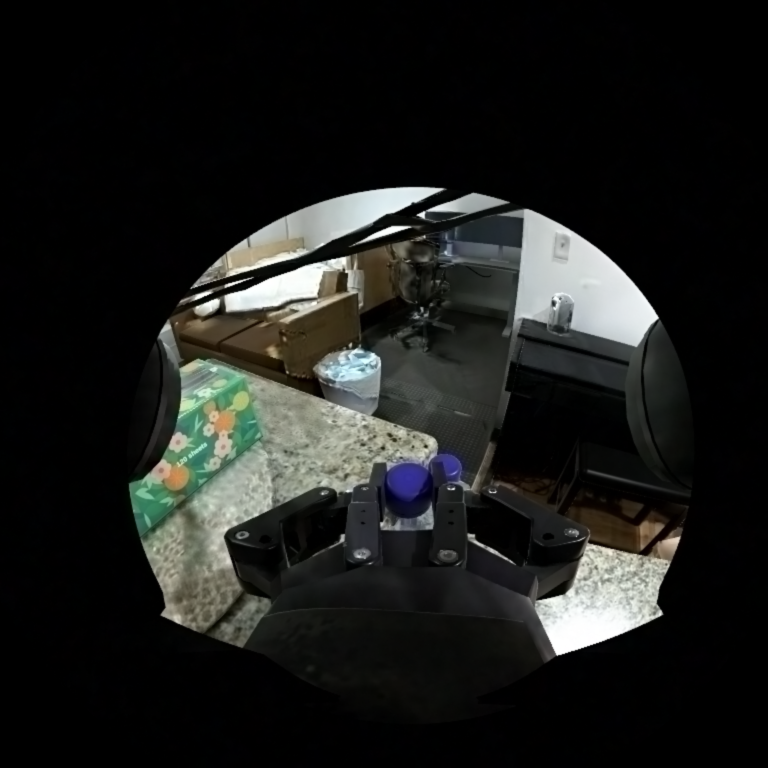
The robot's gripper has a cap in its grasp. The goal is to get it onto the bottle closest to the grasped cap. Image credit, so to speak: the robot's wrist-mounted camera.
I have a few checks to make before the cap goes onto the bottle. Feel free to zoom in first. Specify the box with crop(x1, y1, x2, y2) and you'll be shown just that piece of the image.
crop(340, 470, 460, 590)
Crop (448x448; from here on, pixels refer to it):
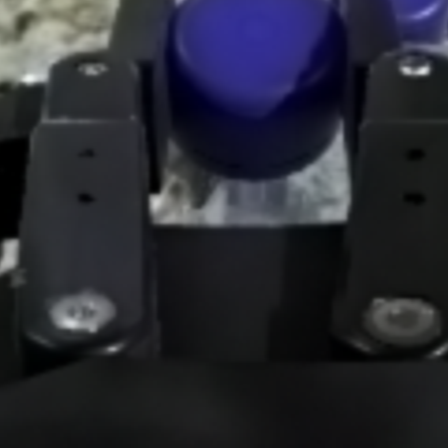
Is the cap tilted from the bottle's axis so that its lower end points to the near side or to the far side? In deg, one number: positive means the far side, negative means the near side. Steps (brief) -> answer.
If it were straight, the cap would be seen about 37° from end-on
It's seen about 37° from end-on
Its tail end leans 37 - 37 = 0°
=> 0
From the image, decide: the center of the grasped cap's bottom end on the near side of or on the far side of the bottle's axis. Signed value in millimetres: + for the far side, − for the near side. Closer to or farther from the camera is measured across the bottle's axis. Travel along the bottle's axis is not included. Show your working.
Lower end at (253, 110), bottle at (259, 221)
Gap along the axis ≈ 39.9 mm
Pushed straight on, it lands at (246, 232)
Its miss has a component of 11.4 px to the near side
Scale that way ≈ 4.33 px/mm
Offset = 11.4 / 4.33 = 2.6 mm
=> -2.6
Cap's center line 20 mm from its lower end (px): (257, 32)
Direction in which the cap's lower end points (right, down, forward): [0.02, 0.86, 0.52]
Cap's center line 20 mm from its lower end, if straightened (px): (256, 32)
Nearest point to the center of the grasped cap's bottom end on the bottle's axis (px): (268, 98)
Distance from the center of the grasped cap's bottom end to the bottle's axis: 3.6 mm
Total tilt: 0°
